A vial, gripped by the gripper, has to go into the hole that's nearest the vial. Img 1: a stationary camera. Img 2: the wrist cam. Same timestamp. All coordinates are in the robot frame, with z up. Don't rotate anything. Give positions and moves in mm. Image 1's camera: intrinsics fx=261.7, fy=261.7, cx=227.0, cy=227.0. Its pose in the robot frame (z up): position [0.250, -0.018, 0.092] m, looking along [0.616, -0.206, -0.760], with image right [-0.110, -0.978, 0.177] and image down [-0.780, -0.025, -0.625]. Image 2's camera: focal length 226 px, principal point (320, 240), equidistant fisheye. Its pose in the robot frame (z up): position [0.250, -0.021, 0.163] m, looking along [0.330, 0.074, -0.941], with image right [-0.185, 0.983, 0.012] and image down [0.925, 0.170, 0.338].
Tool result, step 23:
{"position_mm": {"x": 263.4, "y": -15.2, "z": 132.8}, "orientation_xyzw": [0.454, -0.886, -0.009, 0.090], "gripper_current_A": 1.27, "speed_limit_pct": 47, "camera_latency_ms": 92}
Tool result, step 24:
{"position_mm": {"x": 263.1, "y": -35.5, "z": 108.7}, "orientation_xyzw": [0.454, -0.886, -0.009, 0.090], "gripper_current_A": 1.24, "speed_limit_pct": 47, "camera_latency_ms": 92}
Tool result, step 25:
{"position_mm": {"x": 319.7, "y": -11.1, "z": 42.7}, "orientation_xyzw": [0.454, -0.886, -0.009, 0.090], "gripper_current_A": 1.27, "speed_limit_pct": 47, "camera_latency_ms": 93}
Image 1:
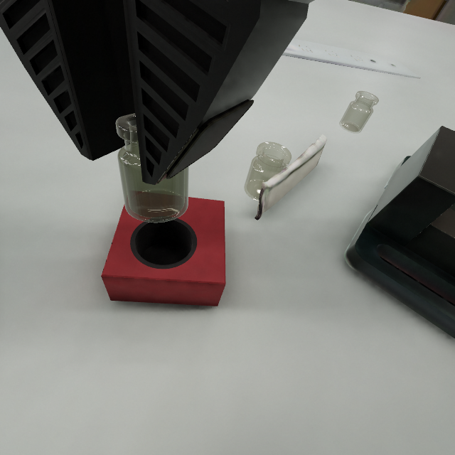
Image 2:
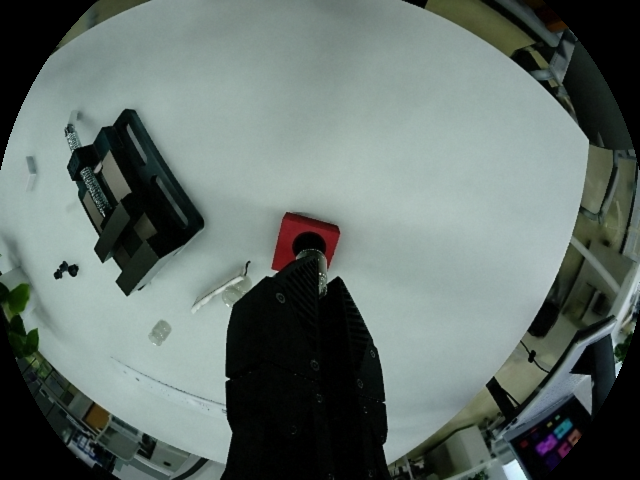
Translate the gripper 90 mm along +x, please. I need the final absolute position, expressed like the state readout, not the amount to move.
{"x": 409.7, "y": -11.1, "z": 42.7}

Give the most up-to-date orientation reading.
[0.454, -0.886, -0.009, 0.090]
